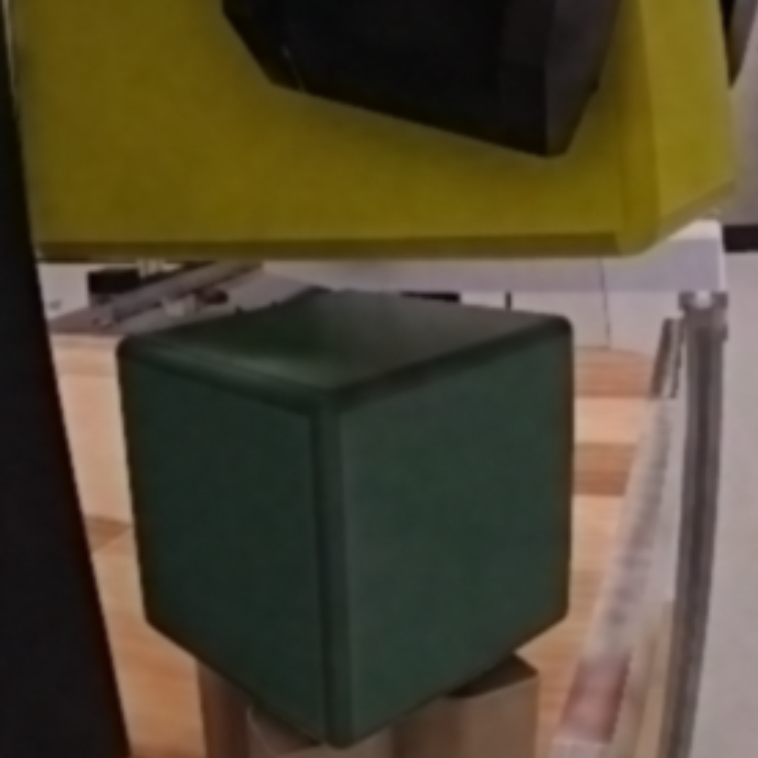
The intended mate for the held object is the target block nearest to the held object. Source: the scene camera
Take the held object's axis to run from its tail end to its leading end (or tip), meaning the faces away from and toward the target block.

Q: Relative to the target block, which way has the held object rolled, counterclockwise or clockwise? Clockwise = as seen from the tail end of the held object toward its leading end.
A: counterclockwise
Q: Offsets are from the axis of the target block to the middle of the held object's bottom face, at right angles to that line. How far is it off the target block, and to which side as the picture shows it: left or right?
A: 2.8 mm to the right
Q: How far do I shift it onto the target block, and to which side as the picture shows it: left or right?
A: 2.8 mm to the left
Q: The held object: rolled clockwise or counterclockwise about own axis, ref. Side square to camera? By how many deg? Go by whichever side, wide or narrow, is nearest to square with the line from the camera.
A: 33 degrees clockwise
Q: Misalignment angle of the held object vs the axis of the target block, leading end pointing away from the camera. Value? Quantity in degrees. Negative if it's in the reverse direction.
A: -1
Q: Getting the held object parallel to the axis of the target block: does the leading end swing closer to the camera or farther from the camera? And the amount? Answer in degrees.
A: 1 degree farther
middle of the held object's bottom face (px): [366, 237]
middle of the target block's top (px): [339, 327]
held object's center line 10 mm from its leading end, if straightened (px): [357, 124]
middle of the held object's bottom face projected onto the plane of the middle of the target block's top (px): [371, 317]
